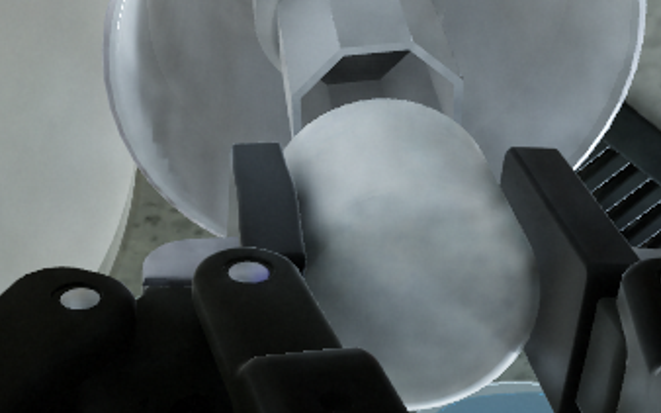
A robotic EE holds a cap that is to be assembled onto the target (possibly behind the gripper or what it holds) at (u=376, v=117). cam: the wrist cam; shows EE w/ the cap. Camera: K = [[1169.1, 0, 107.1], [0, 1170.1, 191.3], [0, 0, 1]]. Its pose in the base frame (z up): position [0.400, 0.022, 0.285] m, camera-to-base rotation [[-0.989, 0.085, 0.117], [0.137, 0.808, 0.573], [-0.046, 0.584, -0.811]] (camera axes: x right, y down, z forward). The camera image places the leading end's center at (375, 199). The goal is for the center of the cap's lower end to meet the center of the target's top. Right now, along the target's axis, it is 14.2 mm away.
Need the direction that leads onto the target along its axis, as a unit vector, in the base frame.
[0.00, 0.00, -1.00]
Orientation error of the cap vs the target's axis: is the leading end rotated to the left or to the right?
left
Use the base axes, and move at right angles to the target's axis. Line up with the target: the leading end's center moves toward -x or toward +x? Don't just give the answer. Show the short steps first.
Move to the right ≈ 3.3 mm, along [-0.98, -0.19, 0.00]
Move away from the viewer ≈ -5.3 mm, along [-0.19, 0.98, 0.00]
x: 3.3 × -0.98 + -5.3 × -0.19 = -2.2 mm
Final answer: -x
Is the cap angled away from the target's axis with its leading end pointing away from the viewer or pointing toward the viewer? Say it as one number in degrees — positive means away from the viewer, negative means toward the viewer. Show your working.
Leading end at (375, 199)
30 mm back along its center line: (408, 291)
If it were straight, that would be at (406, 331)
The difference has a component of 34.6 px toward the viewer
At about 5.61 px/mm, that's 34.6 / 5.61 = 6.2 mm
Its back end leans asin(6.2 / 30) = 12° that way, so its leading end points away from the viewer
Final answer: 12
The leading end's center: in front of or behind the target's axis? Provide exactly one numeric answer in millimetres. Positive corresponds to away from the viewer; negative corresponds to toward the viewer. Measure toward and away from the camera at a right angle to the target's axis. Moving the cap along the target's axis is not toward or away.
5.3
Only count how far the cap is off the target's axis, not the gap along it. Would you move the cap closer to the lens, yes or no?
Yes
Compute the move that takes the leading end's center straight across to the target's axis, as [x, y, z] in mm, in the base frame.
[-2.2, -5.8, 0.0]
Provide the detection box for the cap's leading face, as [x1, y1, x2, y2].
[264, 96, 487, 295]
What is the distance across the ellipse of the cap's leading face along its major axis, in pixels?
225 px
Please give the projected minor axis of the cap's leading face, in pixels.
197 px
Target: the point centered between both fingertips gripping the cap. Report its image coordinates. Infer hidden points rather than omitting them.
(382, 203)
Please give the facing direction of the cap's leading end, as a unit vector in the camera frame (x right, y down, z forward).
[0.07, -0.40, 0.91]
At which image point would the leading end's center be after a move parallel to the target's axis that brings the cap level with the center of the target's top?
(363, 148)
